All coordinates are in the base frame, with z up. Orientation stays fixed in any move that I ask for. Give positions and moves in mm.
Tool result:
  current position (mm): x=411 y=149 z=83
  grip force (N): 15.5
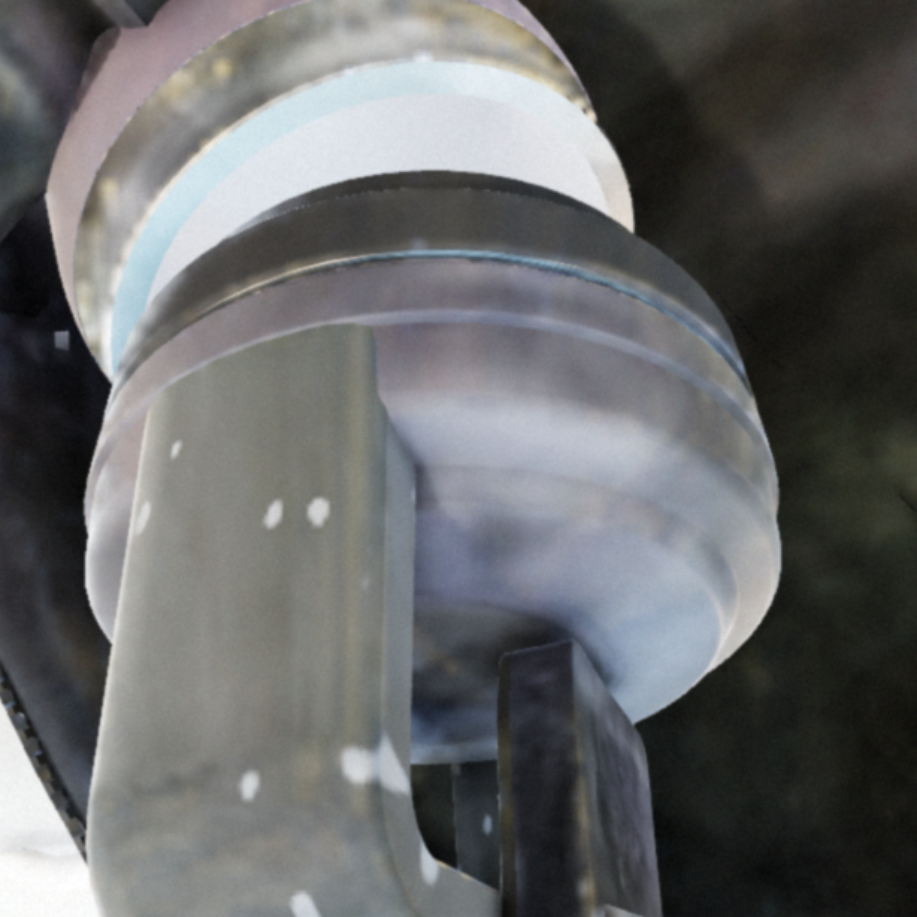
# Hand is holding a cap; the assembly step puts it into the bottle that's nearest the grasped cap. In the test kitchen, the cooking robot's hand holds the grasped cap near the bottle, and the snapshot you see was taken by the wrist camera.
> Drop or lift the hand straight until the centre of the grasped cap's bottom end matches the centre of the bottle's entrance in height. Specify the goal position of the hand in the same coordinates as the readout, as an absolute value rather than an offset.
x=411 y=149 z=68
